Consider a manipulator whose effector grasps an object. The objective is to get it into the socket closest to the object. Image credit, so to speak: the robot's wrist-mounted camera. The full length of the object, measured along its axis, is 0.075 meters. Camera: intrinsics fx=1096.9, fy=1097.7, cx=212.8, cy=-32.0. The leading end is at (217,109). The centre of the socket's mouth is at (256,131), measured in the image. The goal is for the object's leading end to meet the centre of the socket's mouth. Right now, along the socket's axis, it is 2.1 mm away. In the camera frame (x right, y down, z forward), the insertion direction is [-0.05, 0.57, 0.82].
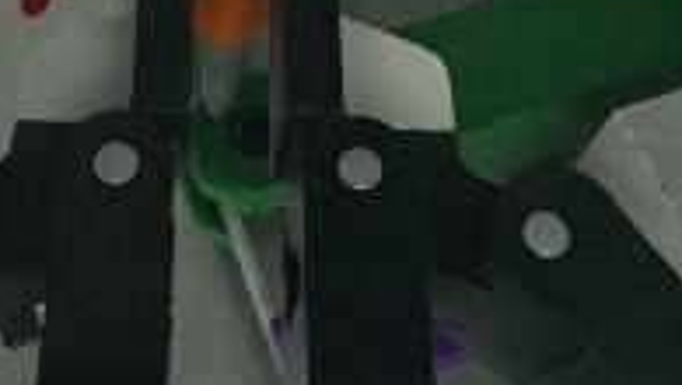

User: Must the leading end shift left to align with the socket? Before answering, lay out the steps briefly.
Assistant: Leading end at (217,109), socket at (256,131)
Gap along the axis ≈ 2.1 mm
Pushed straight in, it lands at (216,114)
Its miss has a component of 41.9 px left
Scale that way ≈ 5.7 px/mm
Offset = 41.9 / 5.7 = 7.4 mm
Final answer: No

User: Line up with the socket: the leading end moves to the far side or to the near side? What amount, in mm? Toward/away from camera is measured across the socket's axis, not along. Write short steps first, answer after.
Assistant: Leading end at (217,109), socket at (256,131)
Gap along the axis ≈ 2.1 mm
Pushed straight in, it lands at (216,114)
Its miss has a component of 10.2 px to the far side
Scale that way ≈ 5.13 px/mm
Offset = 10.2 / 5.13 = 2.0 mm
Final answer: 2.0 mm to the near side

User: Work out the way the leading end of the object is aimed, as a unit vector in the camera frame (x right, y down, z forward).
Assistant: [-0.03, 0.57, 0.82]

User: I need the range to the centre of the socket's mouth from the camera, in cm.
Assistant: 19.4 cm
